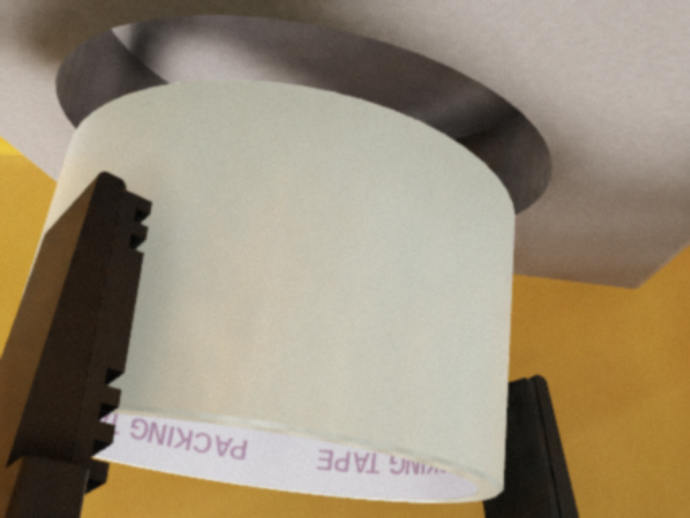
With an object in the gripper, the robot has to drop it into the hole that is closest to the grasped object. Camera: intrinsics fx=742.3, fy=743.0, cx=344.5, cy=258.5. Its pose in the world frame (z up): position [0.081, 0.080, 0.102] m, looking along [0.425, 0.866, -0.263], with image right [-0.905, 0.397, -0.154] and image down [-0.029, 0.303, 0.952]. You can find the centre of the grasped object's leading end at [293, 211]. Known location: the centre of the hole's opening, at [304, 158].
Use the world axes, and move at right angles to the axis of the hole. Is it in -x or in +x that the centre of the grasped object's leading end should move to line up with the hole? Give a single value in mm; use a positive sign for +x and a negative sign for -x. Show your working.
Move right ≈ 0.4 mm, along [-0.86, 0.51, 0.00]
Move away from the camera ≈ -8.1 mm, along [0.51, 0.86, 0.00]
x: 0.4 × -0.86 + -8.1 × 0.51 = -4.5 mm
Answer: -4.5

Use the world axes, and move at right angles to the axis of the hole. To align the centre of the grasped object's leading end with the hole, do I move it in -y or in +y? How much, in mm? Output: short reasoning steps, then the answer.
Move right ≈ 0.4 mm, along [-0.86, 0.51, 0.00]
Move away from the camera ≈ -8.1 mm, along [0.51, 0.86, 0.00]
y: 0.4 × 0.51 + -8.1 × 0.86 = -6.8 mm
Answer: -y, 6.8 mm

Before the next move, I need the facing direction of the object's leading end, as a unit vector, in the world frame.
[0.08, 0.10, -0.99]

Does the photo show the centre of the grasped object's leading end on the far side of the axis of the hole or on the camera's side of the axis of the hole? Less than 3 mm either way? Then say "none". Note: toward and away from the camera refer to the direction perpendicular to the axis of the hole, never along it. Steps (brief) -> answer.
Leading end at [293, 211], hole at [304, 158]
Gap along the axis ≈ 8.0 mm
Pushed straight in, it lands at [300, 173]
Its miss has a component of 15.8 px away from the camera
Scale that way ≈ 1.95 px/mm
Offset = 15.8 / 1.95 = 8.1 mm
Answer: far side

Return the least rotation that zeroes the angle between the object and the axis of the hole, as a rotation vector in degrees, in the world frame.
[-6, 4, 0]

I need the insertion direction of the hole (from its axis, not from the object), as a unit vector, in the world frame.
[0.00, 0.00, -1.00]

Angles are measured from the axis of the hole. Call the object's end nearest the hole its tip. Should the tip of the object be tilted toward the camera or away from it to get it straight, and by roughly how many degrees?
Toward the camera, 7°

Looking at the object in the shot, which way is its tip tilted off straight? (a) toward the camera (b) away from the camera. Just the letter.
b

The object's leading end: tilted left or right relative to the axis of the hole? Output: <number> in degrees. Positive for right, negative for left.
-1

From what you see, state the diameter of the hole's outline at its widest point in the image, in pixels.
503 px

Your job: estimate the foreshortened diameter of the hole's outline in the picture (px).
201 px

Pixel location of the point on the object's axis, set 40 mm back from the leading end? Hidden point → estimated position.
[257, 417]

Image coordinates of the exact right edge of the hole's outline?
[534, 202]

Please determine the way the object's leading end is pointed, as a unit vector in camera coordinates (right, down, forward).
[0.13, -0.92, 0.38]

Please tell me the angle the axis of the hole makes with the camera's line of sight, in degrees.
68°

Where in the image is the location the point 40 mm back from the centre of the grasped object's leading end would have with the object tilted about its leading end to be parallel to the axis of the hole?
[254, 420]
